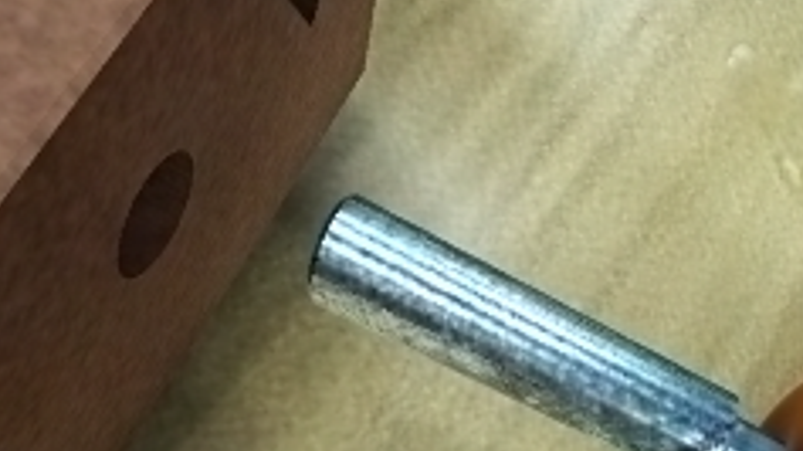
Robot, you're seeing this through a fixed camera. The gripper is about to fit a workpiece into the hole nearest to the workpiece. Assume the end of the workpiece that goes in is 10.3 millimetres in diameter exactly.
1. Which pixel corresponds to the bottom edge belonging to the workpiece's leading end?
(308, 299)
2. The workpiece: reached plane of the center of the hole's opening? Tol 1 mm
No
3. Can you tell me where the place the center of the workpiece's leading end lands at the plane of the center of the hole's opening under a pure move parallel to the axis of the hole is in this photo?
(197, 167)
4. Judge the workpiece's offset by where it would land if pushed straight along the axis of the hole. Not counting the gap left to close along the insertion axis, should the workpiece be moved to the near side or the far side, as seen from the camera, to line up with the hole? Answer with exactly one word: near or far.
near
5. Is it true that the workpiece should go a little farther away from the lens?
No
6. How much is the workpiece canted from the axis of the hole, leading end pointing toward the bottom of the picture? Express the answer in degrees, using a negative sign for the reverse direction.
4
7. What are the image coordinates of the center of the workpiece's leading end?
(330, 246)
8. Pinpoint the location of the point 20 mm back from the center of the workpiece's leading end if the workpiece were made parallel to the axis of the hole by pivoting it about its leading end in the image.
(524, 362)
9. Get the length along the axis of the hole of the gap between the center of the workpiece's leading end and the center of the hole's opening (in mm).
11.8
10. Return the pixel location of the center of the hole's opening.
(156, 216)
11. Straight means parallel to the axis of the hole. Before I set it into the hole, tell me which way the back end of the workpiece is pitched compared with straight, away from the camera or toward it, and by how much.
Toward the camera by 5°
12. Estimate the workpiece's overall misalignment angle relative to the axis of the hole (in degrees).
6
